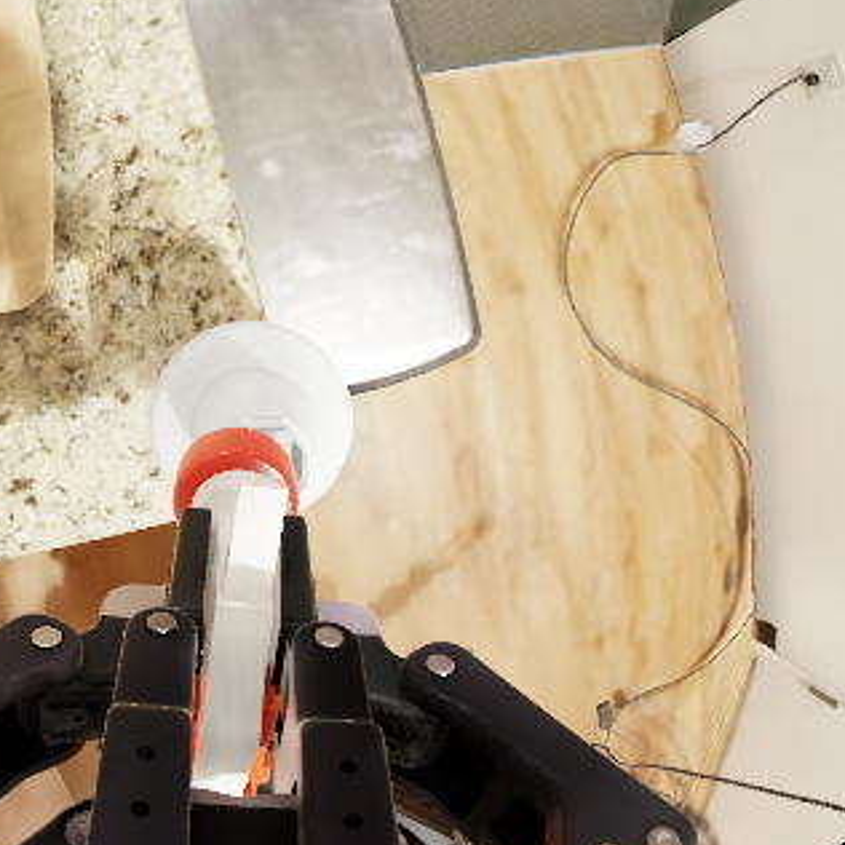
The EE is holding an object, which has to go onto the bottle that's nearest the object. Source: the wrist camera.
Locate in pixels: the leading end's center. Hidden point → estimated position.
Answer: (235, 481)

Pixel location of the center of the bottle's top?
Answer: (267, 471)

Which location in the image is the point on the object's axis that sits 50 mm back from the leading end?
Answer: (236, 587)

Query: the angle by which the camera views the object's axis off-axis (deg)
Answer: 27°

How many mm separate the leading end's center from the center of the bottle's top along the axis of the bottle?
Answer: Can't tell exactly when looking along the axis: probably 0 to 14 mm. A look from the side would settle it.

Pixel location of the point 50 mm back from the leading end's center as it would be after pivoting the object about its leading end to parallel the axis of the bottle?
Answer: (243, 538)

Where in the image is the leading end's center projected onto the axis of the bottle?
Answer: (269, 476)

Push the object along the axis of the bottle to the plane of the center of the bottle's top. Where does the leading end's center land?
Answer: (235, 476)

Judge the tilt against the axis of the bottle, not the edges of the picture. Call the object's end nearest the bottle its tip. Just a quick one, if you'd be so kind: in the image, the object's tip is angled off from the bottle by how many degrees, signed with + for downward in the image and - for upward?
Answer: -13°

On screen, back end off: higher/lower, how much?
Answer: Lower, 13°
